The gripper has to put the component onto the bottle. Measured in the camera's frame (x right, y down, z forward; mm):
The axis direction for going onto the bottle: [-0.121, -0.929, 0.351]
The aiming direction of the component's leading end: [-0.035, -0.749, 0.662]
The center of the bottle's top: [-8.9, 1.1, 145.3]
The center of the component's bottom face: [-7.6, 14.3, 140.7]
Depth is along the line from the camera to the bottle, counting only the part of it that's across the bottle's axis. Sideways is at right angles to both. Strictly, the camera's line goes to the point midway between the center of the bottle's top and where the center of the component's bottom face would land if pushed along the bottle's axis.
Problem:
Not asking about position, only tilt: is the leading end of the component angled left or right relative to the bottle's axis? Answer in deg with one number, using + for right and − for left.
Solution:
5

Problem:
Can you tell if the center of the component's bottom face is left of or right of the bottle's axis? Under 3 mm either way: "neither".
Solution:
neither

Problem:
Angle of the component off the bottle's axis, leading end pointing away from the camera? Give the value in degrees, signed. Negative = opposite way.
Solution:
21

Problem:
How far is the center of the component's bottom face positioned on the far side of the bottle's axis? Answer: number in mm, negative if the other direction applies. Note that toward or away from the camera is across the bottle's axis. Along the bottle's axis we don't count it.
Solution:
0.4
